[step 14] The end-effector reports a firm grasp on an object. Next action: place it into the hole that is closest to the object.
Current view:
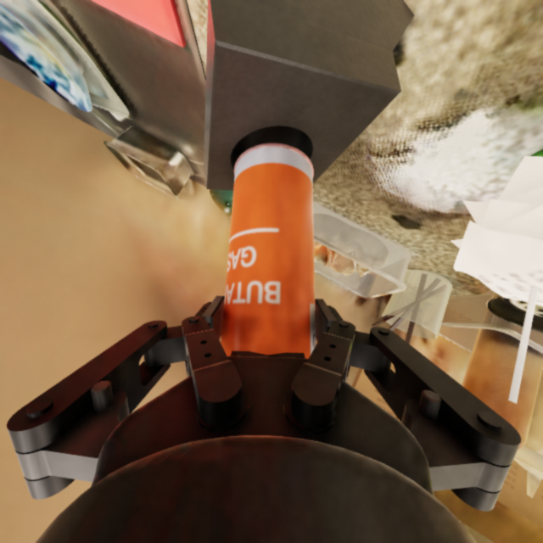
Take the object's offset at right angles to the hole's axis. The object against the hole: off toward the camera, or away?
away
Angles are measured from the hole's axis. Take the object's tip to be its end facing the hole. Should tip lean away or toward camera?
toward
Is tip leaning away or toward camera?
away
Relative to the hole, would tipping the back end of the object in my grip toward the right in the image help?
Yes
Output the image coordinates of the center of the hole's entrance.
(271, 159)
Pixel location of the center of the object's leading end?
(273, 174)
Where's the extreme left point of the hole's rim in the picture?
(232, 166)
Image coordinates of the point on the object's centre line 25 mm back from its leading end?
(272, 201)
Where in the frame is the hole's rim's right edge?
(312, 151)
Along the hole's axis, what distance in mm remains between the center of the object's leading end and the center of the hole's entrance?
11 mm
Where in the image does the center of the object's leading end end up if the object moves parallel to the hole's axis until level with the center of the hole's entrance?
(272, 162)
